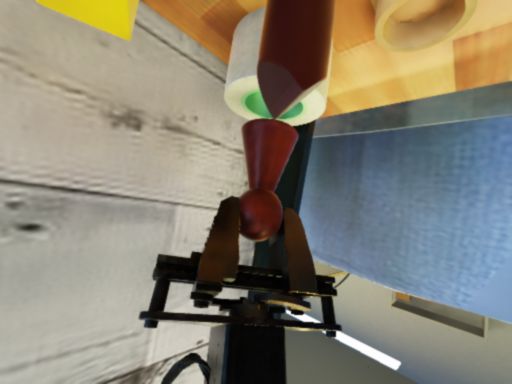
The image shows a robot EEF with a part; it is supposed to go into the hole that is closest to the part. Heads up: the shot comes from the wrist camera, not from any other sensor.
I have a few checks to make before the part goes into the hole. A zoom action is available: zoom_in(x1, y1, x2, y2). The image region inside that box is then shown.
zoom_in(170, 20, 400, 250)
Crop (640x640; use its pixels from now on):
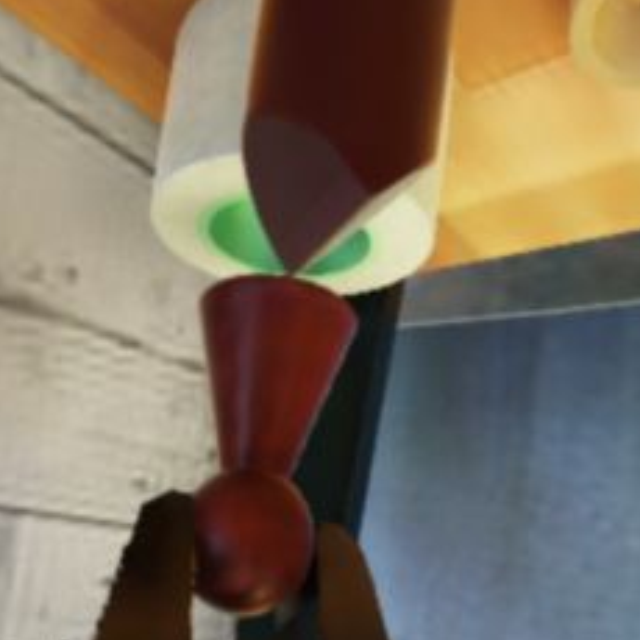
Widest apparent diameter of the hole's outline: 163 px
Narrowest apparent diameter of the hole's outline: 77 px
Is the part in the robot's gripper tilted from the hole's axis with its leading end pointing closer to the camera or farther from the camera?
Farther
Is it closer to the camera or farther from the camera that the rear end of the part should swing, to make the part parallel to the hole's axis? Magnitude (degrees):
Farther, 8°
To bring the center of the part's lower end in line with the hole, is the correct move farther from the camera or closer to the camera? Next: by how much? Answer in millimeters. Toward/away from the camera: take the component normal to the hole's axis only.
Farther, 4.3 mm
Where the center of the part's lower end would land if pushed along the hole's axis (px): (289, 232)
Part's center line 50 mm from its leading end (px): (248, 516)
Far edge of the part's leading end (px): (272, 349)
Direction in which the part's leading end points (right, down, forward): [0.14, -0.97, 0.22]
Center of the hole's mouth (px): (288, 241)
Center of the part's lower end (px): (277, 315)
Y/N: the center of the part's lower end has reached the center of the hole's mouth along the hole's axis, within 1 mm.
No
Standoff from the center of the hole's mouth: 21.2 mm
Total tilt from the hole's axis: 8°
